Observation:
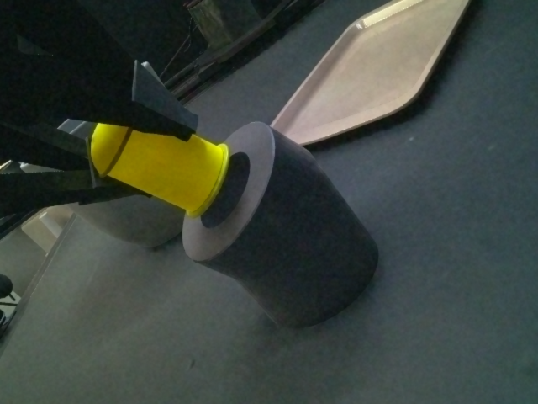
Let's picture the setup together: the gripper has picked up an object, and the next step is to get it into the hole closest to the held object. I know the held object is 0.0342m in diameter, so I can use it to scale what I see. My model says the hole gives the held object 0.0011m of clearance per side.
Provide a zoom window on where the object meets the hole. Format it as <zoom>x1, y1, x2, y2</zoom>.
<zoom>70, 70, 300, 300</zoom>
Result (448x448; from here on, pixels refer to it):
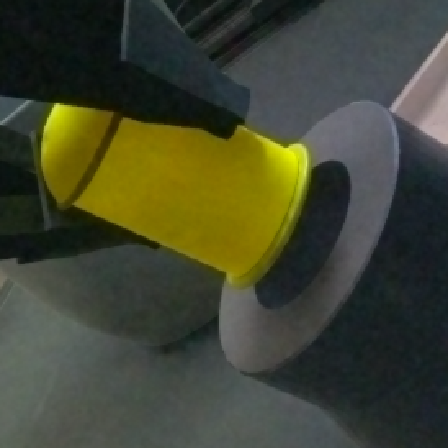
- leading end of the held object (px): (271, 217)
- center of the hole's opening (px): (300, 233)
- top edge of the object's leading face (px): (305, 146)
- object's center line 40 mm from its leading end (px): (98, 135)
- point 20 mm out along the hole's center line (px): (224, 193)
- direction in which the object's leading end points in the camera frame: [0.82, 0.39, 0.42]
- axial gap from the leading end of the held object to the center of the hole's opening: 9.2 mm
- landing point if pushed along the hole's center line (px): (305, 235)
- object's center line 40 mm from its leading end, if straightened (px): (104, 130)
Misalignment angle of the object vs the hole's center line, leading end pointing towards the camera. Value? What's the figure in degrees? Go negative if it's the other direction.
4.5
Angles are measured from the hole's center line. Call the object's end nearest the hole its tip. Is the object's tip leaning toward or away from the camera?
It's leaning toward the camera.
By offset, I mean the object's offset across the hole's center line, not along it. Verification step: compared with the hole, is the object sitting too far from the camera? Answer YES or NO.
NO
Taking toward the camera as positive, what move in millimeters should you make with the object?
-2.9 mm
